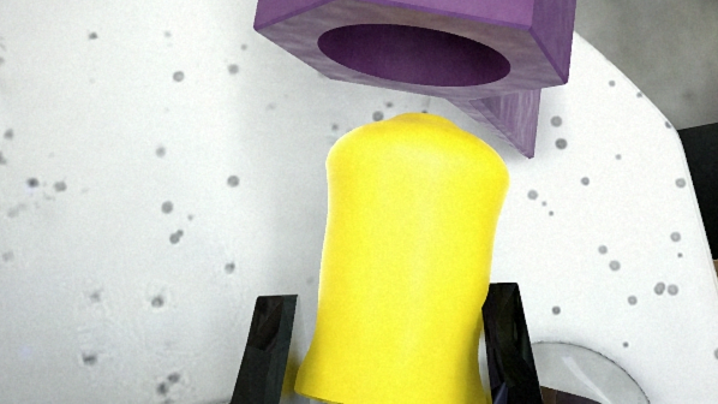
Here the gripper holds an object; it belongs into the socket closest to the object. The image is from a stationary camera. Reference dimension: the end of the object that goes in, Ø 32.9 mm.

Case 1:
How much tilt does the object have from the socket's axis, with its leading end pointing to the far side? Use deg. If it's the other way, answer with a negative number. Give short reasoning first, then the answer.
If it were straight, the object would be seen about 77° from end-on
It's seen about 77° from end-on
Its tail end leans 77 - 77 = 0°
=> 0
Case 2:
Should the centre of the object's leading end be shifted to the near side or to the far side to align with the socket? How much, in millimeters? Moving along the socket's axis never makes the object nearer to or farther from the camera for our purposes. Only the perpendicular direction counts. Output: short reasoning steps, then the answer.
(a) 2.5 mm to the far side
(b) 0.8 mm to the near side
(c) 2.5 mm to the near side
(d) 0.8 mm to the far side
Leading end at (425, 116), socket at (413, 58)
Gap along the axis ≈ 9.8 mm
Pushed straight in, it lands at (432, 65)
Its miss has a component of 3.9 px to the far side
Scale that way ≈ 1.59 px/mm
Offset = 3.9 / 1.59 = 2.5 mm
=> c
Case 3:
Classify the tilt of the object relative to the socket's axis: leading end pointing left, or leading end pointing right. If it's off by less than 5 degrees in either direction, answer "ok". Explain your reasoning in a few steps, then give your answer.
Leading end at (425, 116)
30 mm back along its center line: (403, 283)
If it were straight, that would be at (402, 283)
The difference has a component of 1.3 px right
At about 5.75 px/mm, that's 1.3 / 5.75 = 0.2 mm
Its tail end leans asin(0.2 / 30) = 0° that way
=> ok
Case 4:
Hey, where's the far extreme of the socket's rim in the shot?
(411, 83)
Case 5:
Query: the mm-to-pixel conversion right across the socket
5.5
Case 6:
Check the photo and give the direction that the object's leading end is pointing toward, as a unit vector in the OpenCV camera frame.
[0.13, -0.97, 0.19]
